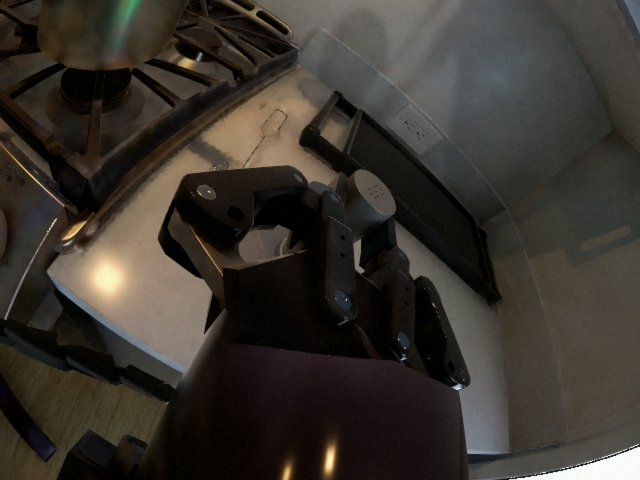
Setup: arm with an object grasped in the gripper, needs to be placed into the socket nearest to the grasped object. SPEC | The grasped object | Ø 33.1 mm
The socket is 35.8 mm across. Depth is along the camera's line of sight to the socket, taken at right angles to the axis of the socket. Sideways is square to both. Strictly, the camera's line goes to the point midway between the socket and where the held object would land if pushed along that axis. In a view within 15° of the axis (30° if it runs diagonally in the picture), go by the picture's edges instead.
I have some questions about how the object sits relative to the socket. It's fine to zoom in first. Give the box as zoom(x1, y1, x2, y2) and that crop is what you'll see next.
zoom(230, 150, 410, 330)
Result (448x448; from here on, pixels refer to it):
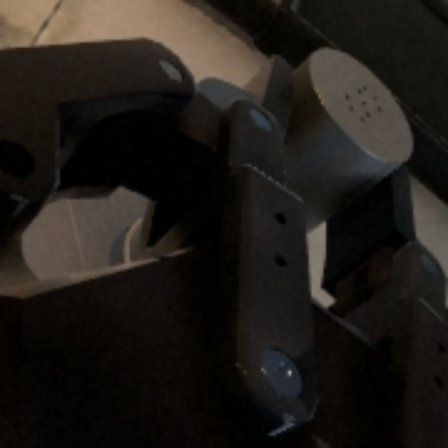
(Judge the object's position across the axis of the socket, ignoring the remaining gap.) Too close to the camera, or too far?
Too close.
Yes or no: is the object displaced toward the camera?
Yes
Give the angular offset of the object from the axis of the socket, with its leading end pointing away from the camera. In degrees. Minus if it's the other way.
-1
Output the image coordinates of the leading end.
(172, 266)
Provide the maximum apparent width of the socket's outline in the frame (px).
116 px
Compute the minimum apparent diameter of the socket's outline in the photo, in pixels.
86 px
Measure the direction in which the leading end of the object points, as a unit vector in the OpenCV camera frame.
[-0.58, 0.49, 0.65]
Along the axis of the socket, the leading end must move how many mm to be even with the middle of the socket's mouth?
9.5 mm
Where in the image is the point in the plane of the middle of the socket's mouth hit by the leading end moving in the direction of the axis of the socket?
(155, 280)
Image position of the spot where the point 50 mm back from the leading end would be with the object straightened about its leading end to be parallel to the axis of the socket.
(279, 175)
